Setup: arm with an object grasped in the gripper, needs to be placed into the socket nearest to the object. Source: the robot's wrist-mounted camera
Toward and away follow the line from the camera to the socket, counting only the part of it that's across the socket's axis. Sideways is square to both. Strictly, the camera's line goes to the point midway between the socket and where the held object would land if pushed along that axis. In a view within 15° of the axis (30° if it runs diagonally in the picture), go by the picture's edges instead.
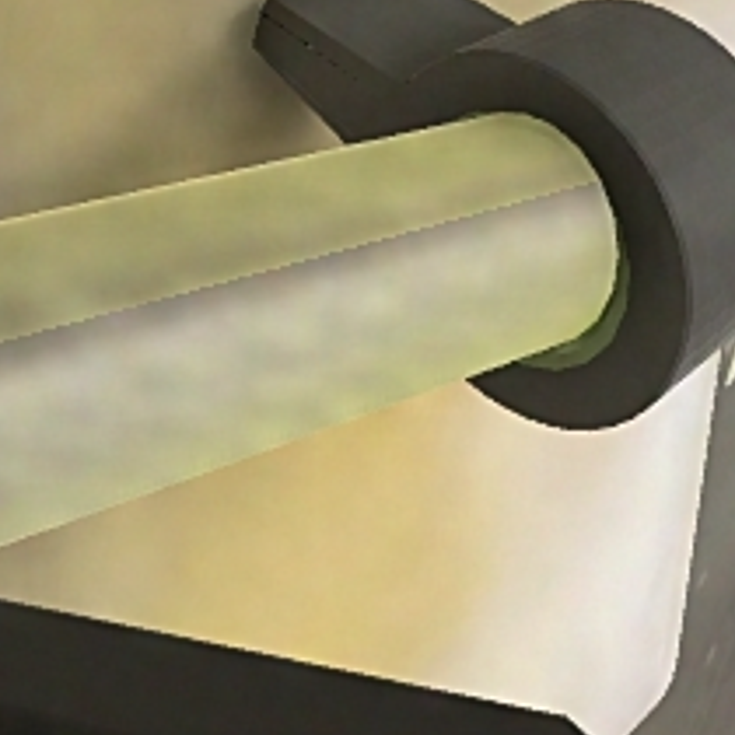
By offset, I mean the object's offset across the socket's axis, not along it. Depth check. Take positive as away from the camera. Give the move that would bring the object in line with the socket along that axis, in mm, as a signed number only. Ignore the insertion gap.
+5.1
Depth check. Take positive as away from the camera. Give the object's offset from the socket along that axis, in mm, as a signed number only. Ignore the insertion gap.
-5.1
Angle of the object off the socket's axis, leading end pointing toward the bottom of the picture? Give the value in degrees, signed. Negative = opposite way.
10
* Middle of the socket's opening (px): [515, 239]
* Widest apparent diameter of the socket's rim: 245 px
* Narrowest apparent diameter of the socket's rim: 169 px
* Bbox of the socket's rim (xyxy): [425, 125, 615, 353]
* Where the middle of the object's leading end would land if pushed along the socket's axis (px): [539, 218]
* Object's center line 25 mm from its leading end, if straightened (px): [397, 303]
